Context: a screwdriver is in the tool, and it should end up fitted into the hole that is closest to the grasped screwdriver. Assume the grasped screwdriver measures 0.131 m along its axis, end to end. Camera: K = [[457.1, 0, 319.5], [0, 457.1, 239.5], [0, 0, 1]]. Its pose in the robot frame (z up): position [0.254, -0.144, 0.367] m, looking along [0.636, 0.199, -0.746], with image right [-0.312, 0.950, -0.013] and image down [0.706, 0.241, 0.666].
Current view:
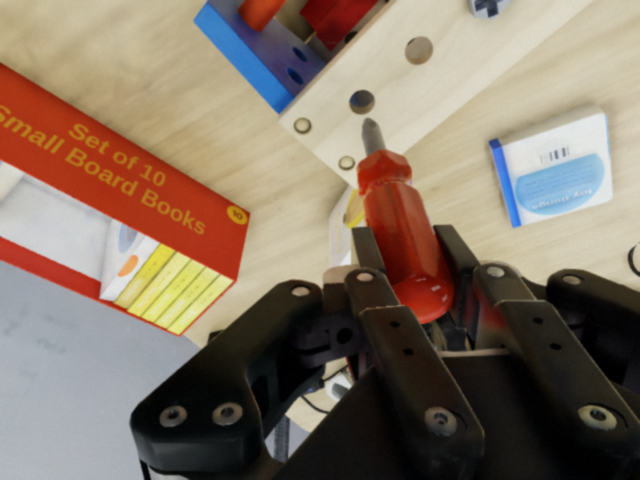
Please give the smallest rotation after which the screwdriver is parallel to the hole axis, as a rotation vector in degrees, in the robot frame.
[3, 2, 0]
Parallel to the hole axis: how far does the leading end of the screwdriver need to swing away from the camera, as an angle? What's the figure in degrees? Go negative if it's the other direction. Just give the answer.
-0.8
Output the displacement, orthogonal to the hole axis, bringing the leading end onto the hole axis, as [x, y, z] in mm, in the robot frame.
[0.6, -1.5, 0.0]
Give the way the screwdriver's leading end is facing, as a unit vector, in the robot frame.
[0.04, -0.05, -1.00]
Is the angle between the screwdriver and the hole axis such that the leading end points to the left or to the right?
left
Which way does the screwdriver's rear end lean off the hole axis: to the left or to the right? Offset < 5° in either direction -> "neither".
neither
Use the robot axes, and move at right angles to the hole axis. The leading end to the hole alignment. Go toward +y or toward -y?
-y
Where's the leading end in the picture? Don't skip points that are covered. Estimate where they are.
(367, 120)
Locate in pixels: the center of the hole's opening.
(362, 102)
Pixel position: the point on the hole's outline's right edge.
(375, 100)
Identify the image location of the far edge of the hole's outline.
(363, 114)
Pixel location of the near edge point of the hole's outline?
(360, 90)
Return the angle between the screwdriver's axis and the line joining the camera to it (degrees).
27.0°
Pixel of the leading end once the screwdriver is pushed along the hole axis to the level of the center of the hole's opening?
(365, 102)
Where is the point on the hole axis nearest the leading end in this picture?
(364, 120)
